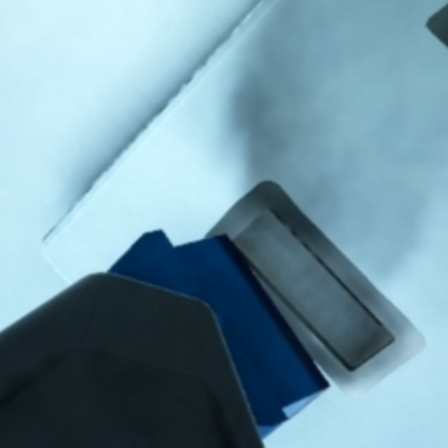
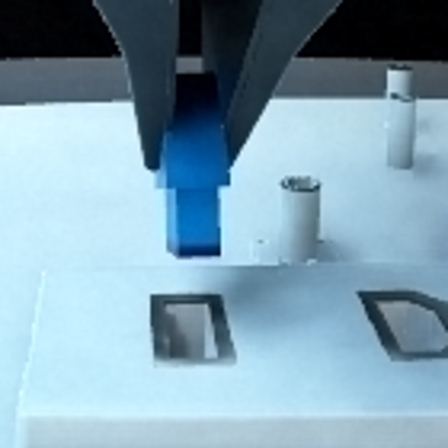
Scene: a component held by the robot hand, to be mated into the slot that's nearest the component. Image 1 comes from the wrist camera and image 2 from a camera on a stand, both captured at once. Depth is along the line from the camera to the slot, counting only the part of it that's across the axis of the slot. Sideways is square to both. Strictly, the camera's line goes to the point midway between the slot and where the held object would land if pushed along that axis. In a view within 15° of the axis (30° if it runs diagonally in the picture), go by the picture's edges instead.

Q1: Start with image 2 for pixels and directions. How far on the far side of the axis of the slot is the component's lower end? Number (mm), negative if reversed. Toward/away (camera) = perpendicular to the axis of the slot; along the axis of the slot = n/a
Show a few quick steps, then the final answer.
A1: Image 2: leading end at (192, 253), slot at (190, 326)
Image 1: leading end at (258, 325), slot at (310, 290)
Let g be the gap along the axis, d the offset away from image 2's camera, and s the offset to the right in image 2
s ≈ 0.0 mm
In image 2 it looks 11.0 mm out along the axis: 0.89 g + 0.45 d = 11.0
In image 1 it looks -2.0 mm across the axis (right is positive): -0.97 d + 0.26 s = -2.0
Solving: g = 11.3 mm, d = 2.1 mm
So: +2.1
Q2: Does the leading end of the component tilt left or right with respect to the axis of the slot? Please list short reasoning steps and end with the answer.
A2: Leading end at (192, 253)
20 mm back along its center line: (187, 120)
If it were straight, that would be at (191, 124)
The difference has a component of 4.3 px left
At about 6.68 px/mm, that's 4.3 / 6.68 = 0.6 mm
Its rear end leans asin(0.6 / 20) = 2° that way, so its leading end points right
So: right
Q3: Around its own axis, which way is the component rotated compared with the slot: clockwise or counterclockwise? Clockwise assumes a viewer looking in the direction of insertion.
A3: counterclockwise
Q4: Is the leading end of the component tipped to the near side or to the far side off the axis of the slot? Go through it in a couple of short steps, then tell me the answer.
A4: If it were straight, the component would be seen about 67° from end-on
It's seen about 86° from end-on
Its rear end leans 86 - 67 = 19° to the far side, so its leading end points to the near side
So: near side
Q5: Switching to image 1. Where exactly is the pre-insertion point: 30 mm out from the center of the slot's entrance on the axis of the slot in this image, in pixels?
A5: (189, 445)
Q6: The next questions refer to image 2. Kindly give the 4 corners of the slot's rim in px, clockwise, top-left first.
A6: (163, 299), (208, 299), (219, 357), (168, 357)
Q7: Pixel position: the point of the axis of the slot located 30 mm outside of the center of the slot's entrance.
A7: (191, 137)
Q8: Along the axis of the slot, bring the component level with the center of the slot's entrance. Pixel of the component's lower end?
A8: (190, 320)
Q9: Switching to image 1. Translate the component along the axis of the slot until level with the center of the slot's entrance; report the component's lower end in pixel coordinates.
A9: (298, 275)
